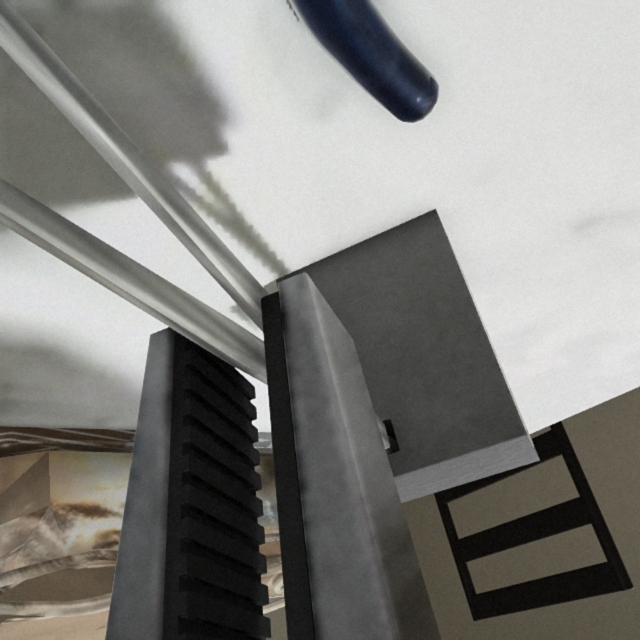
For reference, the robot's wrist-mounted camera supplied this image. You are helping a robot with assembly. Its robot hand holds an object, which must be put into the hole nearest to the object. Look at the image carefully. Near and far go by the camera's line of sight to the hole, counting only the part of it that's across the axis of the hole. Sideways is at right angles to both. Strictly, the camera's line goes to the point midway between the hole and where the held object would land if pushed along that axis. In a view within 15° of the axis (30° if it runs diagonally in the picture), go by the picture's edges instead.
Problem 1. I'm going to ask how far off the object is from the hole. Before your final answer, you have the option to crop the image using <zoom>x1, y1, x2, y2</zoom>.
<zoom>330, 400, 430, 500</zoom>
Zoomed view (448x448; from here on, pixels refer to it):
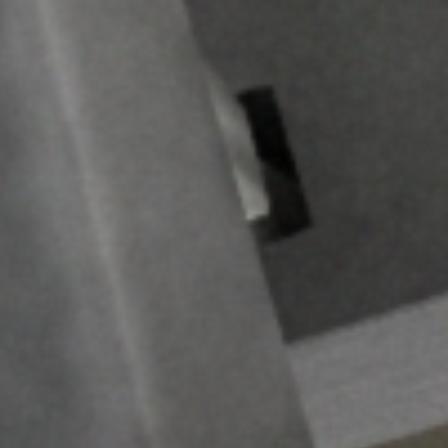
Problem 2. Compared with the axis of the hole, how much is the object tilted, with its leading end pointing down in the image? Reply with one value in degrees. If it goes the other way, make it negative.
3
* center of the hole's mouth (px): [249, 168]
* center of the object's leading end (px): [236, 168]
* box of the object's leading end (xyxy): [202, 106, 272, 231]
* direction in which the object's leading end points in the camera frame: [0.41, 0.42, 0.81]
